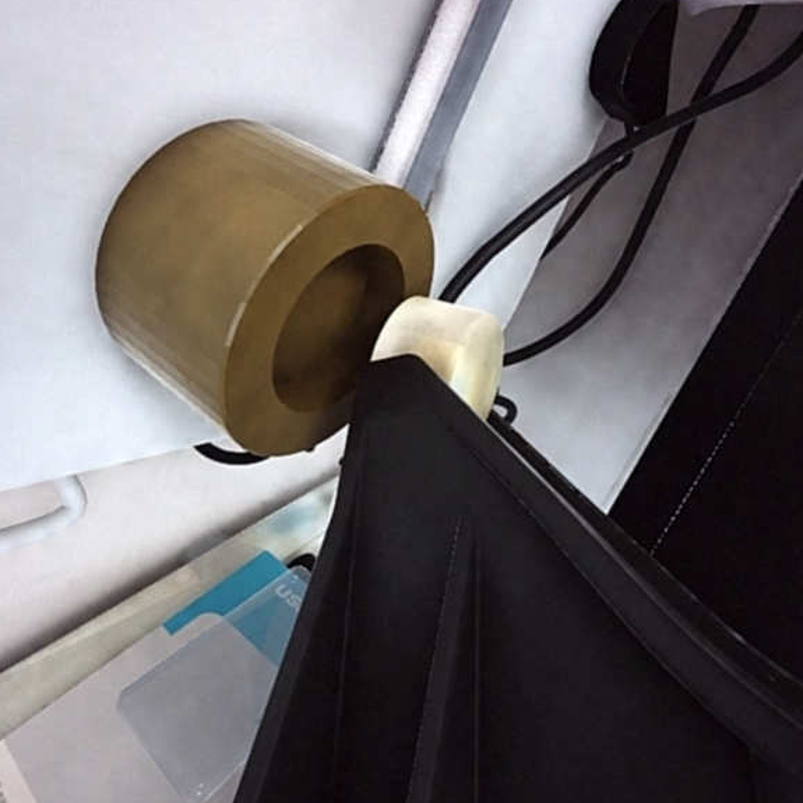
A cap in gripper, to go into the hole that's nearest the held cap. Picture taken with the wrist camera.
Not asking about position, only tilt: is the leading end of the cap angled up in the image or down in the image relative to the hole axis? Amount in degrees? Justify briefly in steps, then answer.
Leading end at [402, 366]
10 mm back along its center line: [445, 379]
If it were straight, that would be at [440, 390]
The difference has a component of 12.3 px up in the image
At about 4.96 px/mm, that's 12.3 / 4.96 = 2.5 mm
Its back end leans asin(2.5 / 10) = 14° that way, so its leading end points down in the image
So: down, 14°
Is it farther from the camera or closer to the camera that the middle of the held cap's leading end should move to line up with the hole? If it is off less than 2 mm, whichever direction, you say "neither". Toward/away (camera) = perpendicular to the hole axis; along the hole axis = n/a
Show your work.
Leading end at [402, 366], hole at [344, 331]
Gap along the axis ≈ 5.4 mm
Pushed straight in, it lands at [383, 354]
Its miss has a component of 44.8 px farther from the camera
Scale that way ≈ 2.49 px/mm
Offset = 44.8 / 2.49 = 18.0 mm
So: closer
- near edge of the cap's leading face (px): [373, 348]
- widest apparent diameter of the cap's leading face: 144 px
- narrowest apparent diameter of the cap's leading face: 61 px
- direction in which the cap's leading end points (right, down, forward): [-0.88, -0.26, 0.41]
